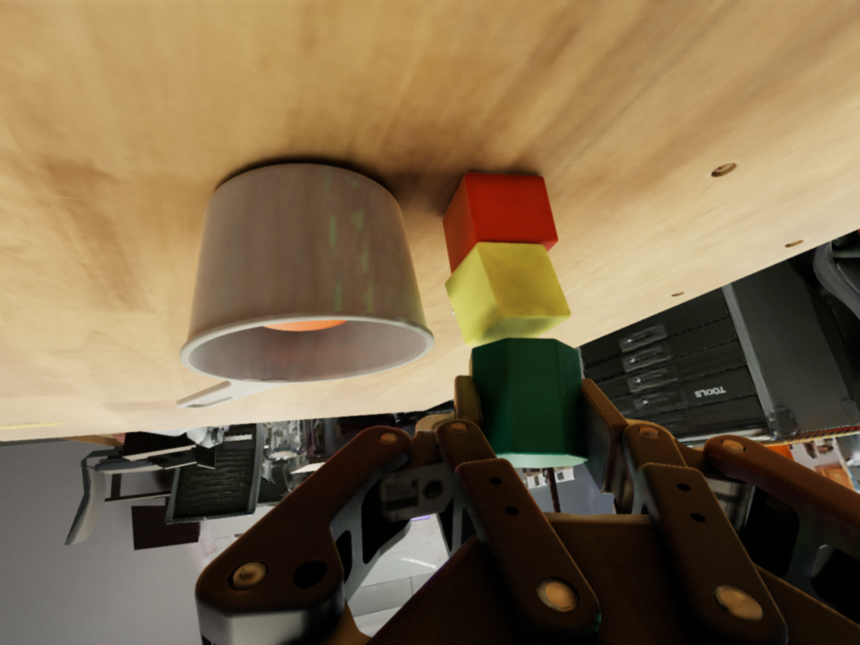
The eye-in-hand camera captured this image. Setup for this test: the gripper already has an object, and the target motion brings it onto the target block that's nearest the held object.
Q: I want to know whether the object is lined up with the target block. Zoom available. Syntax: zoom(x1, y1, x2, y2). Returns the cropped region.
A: zoom(410, 270, 650, 510)
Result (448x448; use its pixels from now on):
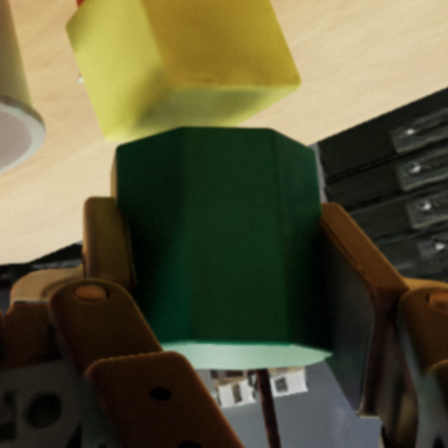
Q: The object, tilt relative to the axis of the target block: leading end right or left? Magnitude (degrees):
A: 7° right
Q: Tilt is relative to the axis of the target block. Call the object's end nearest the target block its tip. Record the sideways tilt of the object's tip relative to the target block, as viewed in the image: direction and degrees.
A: Right, 7°
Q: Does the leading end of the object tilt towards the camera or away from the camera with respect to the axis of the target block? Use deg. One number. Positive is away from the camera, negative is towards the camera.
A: 7
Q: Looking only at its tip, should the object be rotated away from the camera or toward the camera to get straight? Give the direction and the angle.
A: Toward the camera, 7°
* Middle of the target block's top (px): (198, 118)
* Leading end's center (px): (208, 160)
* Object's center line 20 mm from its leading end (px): (214, 261)
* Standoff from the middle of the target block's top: 8.8 mm
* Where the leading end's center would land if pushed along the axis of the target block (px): (200, 117)
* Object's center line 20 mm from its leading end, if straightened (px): (227, 262)
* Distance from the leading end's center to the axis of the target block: 0.8 mm
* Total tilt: 10°
